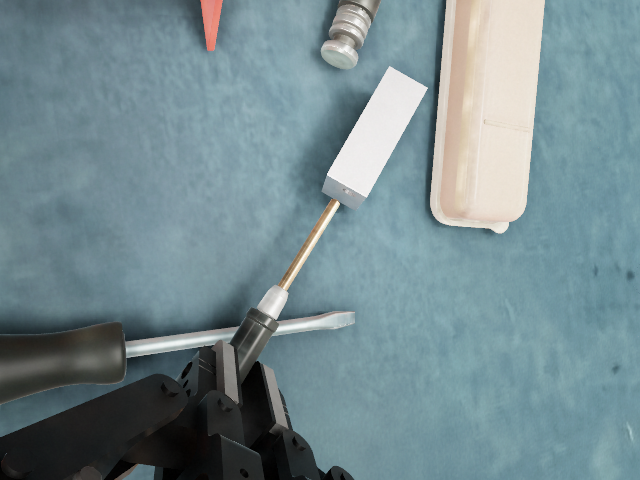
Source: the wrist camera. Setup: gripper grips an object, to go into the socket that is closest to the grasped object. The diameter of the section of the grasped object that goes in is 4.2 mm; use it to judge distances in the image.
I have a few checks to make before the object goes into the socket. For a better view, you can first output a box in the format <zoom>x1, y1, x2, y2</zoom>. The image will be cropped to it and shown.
<zoom>290, 180, 390, 280</zoom>
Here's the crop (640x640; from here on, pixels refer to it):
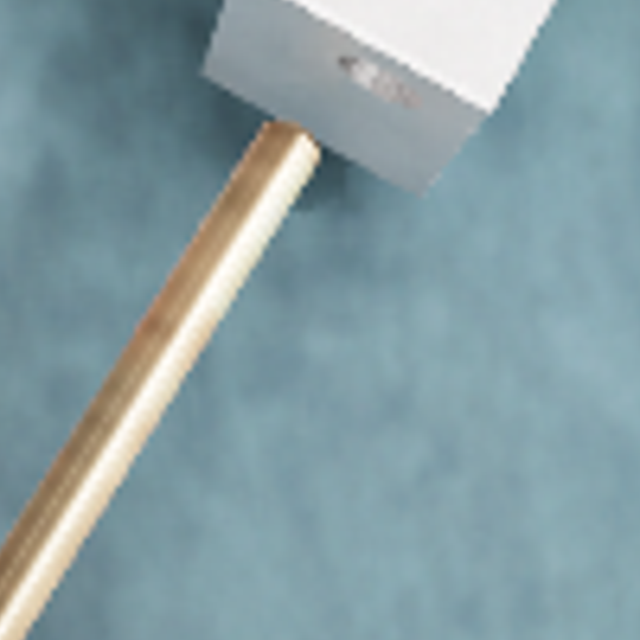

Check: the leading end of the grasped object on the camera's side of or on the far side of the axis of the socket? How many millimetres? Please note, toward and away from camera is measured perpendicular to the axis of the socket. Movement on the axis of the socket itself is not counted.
4.9 mm to the far side

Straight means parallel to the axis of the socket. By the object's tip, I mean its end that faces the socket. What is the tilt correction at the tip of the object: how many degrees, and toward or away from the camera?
5° toward the camera

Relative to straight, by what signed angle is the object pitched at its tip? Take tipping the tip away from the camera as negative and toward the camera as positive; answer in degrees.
-5°

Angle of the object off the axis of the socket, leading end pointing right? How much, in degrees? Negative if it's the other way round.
2

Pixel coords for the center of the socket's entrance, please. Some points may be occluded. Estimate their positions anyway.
[380, 82]

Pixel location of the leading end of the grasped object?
[299, 127]

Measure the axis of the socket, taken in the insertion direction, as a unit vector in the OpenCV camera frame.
[0.49, -0.86, 0.15]

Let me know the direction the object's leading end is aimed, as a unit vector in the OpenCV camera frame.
[0.51, -0.83, 0.24]

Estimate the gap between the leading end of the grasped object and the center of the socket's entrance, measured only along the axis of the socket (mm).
4.1

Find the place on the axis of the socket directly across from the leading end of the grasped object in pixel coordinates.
[349, 135]

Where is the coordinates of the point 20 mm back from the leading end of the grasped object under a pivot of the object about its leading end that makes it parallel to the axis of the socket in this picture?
[151, 388]

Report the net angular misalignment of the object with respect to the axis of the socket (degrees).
6
